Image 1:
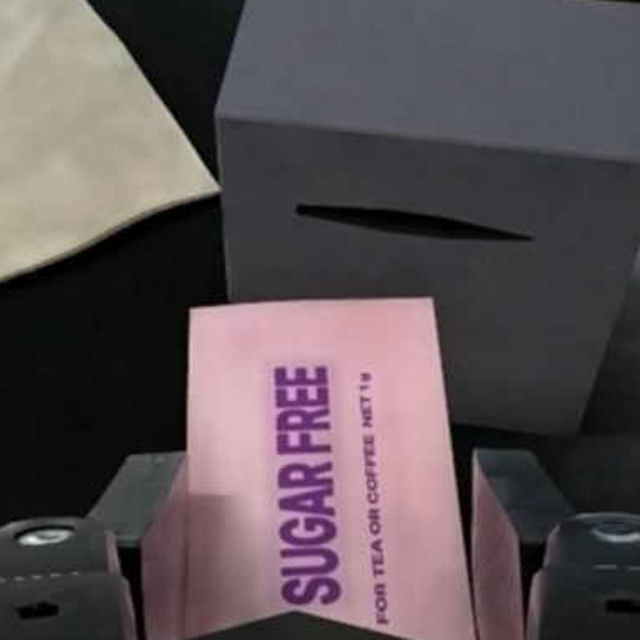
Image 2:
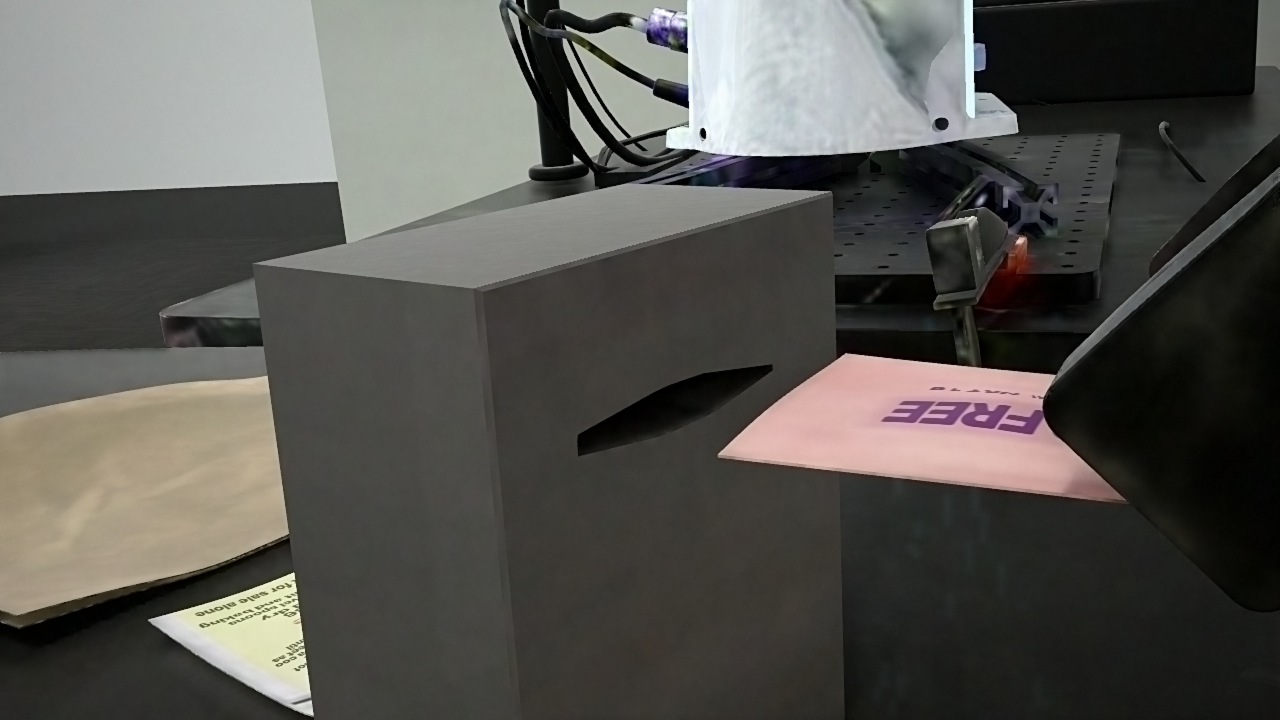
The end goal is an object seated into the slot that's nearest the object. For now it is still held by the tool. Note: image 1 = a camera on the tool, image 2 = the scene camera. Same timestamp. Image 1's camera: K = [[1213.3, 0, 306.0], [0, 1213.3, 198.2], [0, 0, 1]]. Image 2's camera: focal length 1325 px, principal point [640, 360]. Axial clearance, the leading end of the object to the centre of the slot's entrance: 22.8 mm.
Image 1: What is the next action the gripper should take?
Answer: Swing the object's back end 11° to the left, pivoting on its leading end. Move the object 13.5 mm to the right and 6.7 mm away from the viewer. Then push it straight in.
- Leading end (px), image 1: [311, 300]
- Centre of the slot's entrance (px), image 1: [413, 224]
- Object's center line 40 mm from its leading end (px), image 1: [324, 569]
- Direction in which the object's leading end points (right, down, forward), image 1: [-0.04, -0.78, 0.63]
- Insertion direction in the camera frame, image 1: [0.15, -0.75, 0.65]
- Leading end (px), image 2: [786, 397]
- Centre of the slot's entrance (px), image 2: [684, 403]
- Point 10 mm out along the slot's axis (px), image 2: [755, 415]
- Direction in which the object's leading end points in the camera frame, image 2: [-0.88, -0.10, 0.46]
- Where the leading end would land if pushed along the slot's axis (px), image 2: [608, 369]
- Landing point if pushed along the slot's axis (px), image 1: [332, 184]
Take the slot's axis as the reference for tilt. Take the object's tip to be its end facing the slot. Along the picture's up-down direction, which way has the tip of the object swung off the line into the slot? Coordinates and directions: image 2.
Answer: Downward
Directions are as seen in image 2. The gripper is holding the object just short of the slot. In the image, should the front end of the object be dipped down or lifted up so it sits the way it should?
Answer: up
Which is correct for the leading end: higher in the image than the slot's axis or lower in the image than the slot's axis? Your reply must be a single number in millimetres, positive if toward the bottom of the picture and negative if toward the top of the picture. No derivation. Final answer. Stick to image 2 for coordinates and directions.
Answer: -2.4
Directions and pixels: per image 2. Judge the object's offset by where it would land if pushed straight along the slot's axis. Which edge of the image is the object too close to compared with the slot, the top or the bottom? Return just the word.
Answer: top
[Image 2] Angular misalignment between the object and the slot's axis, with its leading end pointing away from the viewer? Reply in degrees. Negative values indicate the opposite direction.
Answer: -11
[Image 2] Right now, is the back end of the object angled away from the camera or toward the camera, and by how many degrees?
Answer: Away from the camera, 11 degrees
